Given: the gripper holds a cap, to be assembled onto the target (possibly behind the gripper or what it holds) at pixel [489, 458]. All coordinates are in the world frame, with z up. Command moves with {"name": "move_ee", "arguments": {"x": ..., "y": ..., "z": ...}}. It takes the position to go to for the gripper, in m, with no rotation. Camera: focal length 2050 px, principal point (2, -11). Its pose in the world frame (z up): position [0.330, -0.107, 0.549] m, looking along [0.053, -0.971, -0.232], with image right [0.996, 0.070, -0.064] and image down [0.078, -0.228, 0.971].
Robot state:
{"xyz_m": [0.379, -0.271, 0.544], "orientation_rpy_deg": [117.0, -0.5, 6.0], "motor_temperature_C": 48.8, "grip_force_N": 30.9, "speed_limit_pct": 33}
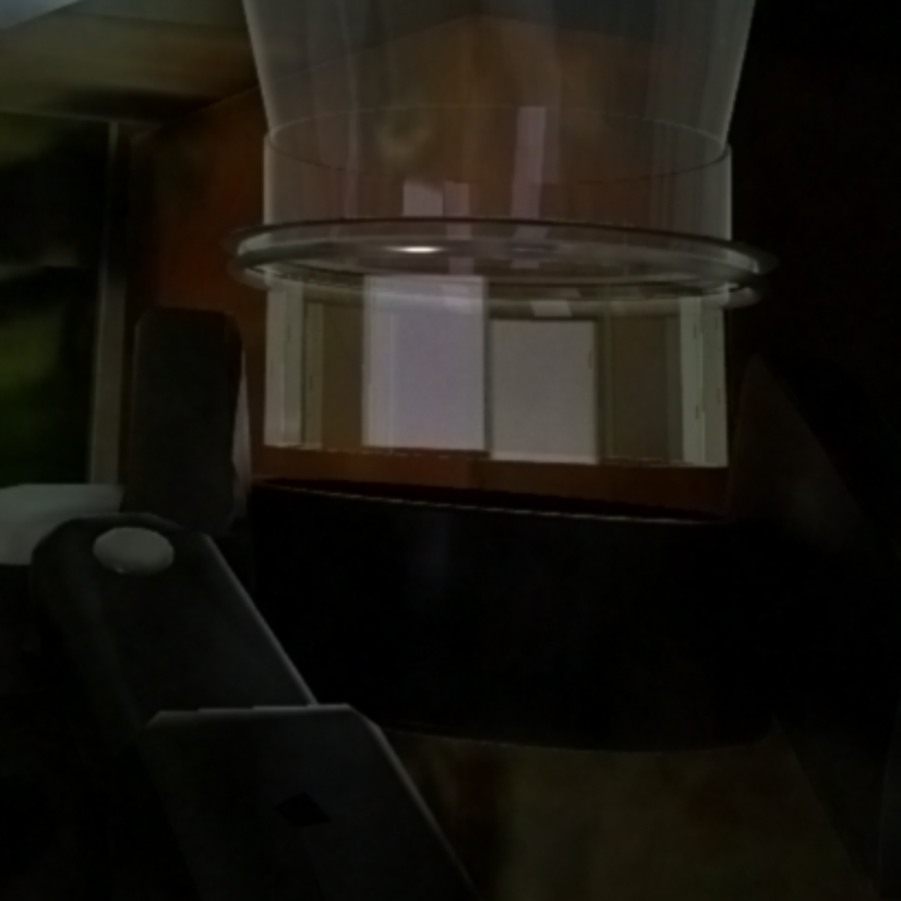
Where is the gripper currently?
[0.379, -0.271, 0.544]
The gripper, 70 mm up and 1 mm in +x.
{"name": "move_ee", "arguments": {"x": 0.380, "y": -0.271, "z": 0.614}}
